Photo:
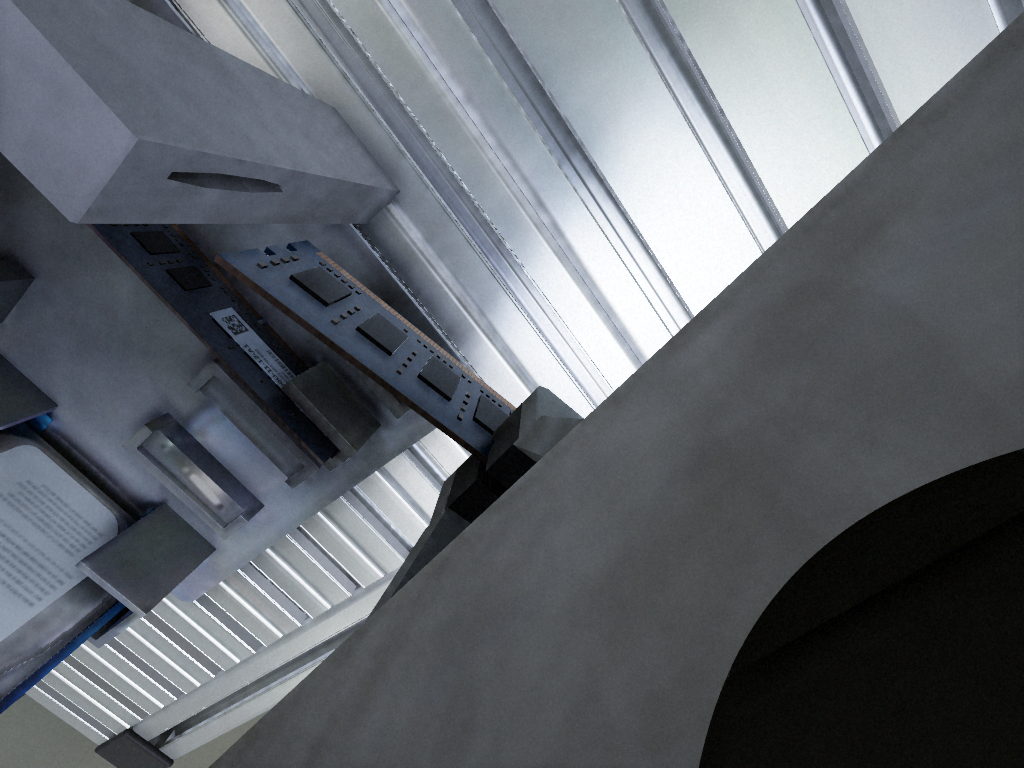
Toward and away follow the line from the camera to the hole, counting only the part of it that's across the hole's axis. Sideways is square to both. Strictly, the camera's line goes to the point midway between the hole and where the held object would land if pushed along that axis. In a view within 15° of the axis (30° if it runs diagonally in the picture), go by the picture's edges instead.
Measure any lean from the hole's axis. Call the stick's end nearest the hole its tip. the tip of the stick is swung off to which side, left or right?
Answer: left
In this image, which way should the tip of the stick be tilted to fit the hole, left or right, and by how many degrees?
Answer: Right, 11 degrees
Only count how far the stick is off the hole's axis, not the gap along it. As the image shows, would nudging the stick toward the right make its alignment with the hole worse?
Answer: No
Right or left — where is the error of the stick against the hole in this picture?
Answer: Left
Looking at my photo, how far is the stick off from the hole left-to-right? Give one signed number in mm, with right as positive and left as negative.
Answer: -3.9 mm
